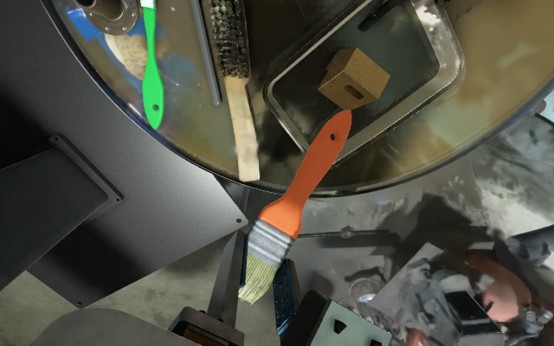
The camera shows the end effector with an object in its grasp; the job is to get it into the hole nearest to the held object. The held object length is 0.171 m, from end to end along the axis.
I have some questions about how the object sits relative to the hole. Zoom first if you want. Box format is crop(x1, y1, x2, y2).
crop(290, 60, 390, 160)
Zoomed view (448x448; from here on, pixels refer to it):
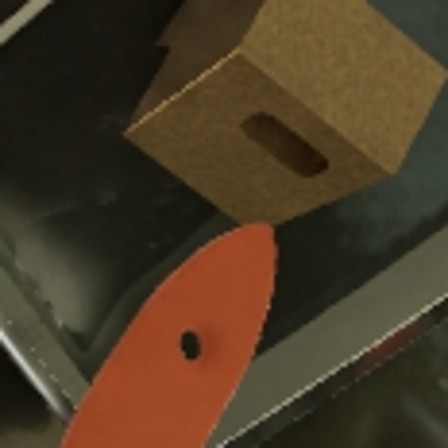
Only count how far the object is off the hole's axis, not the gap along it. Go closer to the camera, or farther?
Farther.
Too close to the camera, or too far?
Too close.
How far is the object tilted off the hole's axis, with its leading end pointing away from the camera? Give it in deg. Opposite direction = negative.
-2.4
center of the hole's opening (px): (284,145)
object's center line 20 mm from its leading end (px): (206,318)
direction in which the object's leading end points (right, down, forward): [0.53, -0.84, 0.10]
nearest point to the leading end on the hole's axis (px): (241,223)
